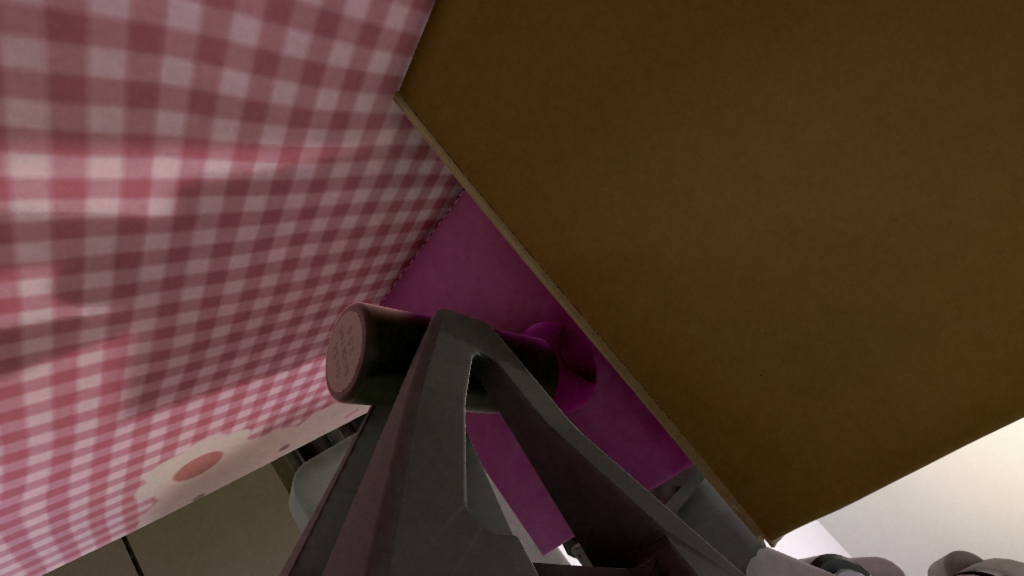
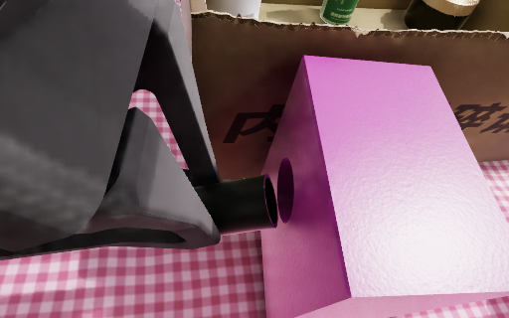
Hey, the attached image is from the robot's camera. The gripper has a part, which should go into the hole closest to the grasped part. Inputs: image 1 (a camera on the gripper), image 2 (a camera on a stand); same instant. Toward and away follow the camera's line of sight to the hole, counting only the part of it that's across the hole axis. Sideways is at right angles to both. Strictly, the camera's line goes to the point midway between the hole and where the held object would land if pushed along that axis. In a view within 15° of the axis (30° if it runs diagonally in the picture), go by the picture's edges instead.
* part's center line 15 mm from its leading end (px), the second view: (235, 206)
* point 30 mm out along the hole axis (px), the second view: (208, 188)
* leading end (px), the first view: (530, 376)
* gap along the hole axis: 5.4 mm
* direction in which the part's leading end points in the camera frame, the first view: [0.75, 0.21, 0.63]
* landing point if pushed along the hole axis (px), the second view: (284, 200)
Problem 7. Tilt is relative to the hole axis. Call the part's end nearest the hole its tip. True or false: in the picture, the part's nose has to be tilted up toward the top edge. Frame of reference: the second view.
False
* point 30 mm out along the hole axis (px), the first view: (489, 402)
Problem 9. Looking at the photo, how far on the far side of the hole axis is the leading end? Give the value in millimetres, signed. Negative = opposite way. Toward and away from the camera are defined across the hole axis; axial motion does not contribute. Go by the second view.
-0.2
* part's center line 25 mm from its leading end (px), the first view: (455, 366)
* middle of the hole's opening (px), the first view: (553, 367)
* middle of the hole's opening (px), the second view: (284, 189)
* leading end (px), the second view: (271, 200)
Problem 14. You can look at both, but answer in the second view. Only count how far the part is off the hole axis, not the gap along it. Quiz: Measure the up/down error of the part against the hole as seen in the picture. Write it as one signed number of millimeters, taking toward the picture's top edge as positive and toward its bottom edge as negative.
-4.2 mm
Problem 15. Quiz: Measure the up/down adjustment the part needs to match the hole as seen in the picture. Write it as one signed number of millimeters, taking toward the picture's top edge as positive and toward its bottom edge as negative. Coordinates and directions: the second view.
+4.2 mm
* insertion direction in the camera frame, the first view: [0.55, -0.14, 0.82]
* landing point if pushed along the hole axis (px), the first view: (540, 370)
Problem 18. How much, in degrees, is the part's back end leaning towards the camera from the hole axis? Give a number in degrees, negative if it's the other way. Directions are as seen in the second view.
-24
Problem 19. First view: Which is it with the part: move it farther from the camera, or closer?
Move it closer to the camera, 4.1 mm.
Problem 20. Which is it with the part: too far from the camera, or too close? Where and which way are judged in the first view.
Too far from the camera, 4.1 mm.
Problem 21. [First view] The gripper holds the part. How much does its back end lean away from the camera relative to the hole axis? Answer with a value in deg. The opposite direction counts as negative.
5
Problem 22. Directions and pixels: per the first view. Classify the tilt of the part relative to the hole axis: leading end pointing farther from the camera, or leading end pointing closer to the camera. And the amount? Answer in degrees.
5° closer
